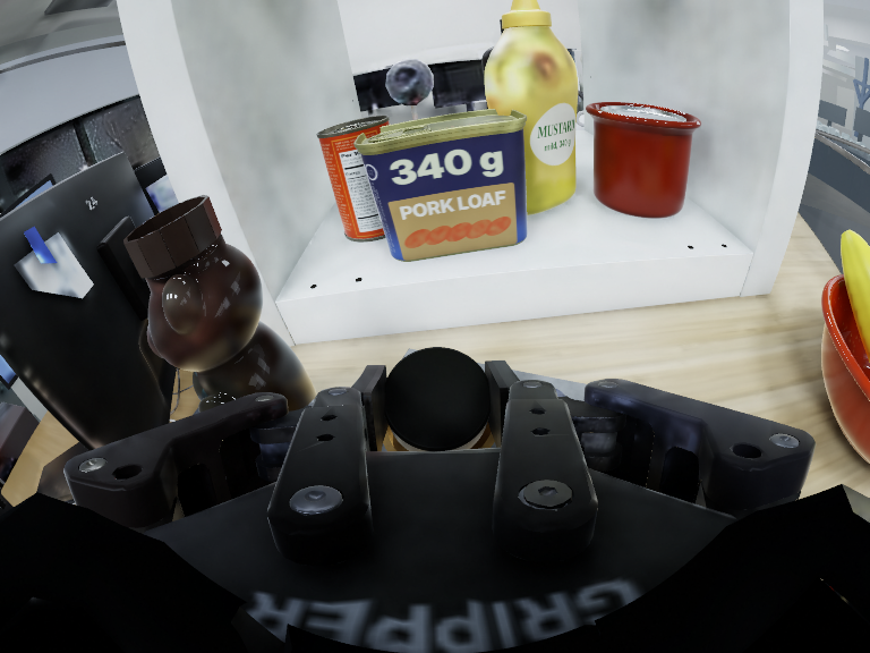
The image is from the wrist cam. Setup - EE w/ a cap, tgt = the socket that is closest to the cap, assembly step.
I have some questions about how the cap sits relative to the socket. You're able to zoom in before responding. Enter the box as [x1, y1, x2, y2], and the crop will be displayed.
[330, 350, 520, 540]
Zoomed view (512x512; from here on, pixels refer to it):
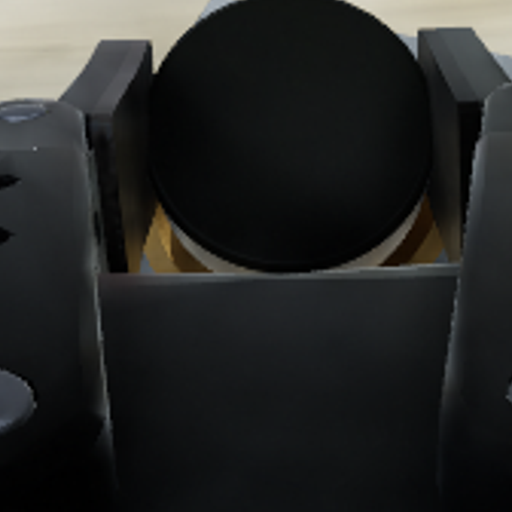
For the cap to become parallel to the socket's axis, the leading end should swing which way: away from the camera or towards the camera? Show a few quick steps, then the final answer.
If it were straight, the cap would be seen about 38° from end-on
It's seen about 16° from end-on
Its back end leans 38 - 16 = 22° towards the camera, so its leading end points away from the camera
Answer: Towards
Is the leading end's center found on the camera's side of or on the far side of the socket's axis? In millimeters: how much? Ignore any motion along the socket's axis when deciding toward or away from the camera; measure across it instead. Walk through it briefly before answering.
Leading end at (291, 159), socket at (296, 186)
Gap along the axis ≈ 10.5 mm
Pushed straight in, it lands at (301, 201)
Its miss has a component of 16.1 px towards the camera
Scale that way ≈ 5.33 px/mm
Offset = 16.1 / 5.33 = 3.0 mm
Answer: Camera's side, 3.0 mm
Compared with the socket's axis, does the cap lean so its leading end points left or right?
Left
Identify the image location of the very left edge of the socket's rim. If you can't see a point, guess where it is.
(155, 217)
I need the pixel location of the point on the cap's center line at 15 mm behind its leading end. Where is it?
(289, 127)
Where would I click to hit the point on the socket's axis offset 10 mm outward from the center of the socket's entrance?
(286, 146)
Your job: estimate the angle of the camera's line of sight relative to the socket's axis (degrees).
37 degrees
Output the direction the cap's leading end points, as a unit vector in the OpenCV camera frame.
[0.03, 0.48, 0.88]
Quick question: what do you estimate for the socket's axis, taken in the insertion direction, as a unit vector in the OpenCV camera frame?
[0.15, 0.76, 0.63]
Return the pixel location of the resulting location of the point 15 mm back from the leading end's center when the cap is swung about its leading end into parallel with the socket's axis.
(275, 90)
